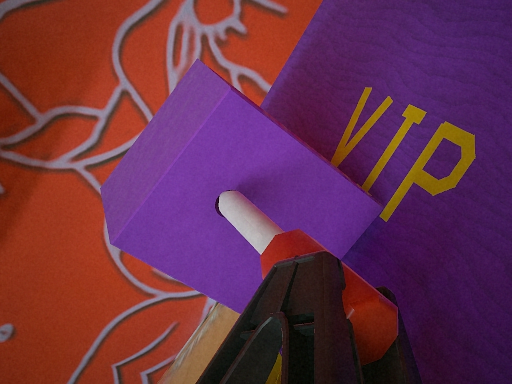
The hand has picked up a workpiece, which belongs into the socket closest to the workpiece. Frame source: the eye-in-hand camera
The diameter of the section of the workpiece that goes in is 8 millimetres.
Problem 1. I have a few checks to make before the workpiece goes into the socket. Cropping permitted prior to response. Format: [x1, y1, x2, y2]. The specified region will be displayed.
[170, 160, 280, 270]
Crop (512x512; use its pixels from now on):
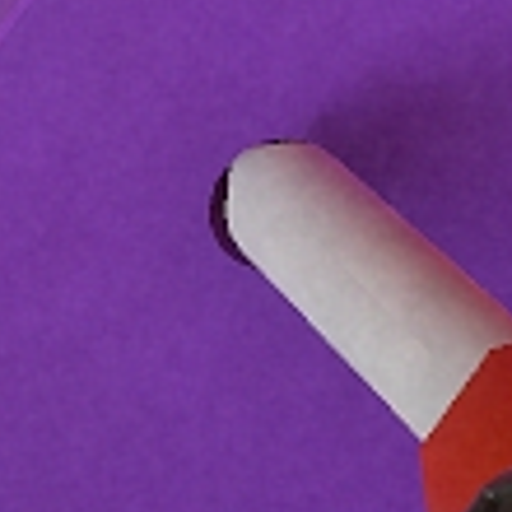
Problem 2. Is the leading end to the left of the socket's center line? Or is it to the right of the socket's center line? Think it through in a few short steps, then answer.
Leading end at (256, 173), socket at (279, 205)
Gap along the axis ≈ 5.1 mm
Pushed straight in, it lands at (236, 142)
Its miss has a component of 41.4 px to the left
Scale that way ≈ 14.95 px/mm
Offset = 41.4 / 14.95 = 2.8 mm
So: left
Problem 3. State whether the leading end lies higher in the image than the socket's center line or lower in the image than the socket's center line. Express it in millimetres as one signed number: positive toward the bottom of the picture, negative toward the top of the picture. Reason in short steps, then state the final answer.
Leading end at (256, 173), socket at (279, 205)
Gap along the axis ≈ 5.1 mm
Pushed straight in, it lands at (236, 142)
Its miss has a component of 68.3 px toward the top of the picture
Scale that way ≈ 13.96 px/mm
Offset = 68.3 / 13.96 = 4.9 mm
So: -4.9
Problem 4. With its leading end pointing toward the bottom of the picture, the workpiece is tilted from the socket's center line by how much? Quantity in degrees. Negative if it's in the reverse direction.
4
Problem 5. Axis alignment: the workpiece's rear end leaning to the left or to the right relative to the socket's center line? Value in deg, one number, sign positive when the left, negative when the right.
-4
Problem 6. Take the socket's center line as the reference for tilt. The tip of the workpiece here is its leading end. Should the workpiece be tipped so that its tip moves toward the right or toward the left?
Its tip should move toward the right.
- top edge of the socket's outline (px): (277, 139)
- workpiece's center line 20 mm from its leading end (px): (372, 284)
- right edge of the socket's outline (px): (348, 196)
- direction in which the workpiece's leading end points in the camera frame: [-0.37, -0.31, 0.87]
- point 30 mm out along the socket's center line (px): (419, 421)
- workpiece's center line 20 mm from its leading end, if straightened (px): (346, 311)
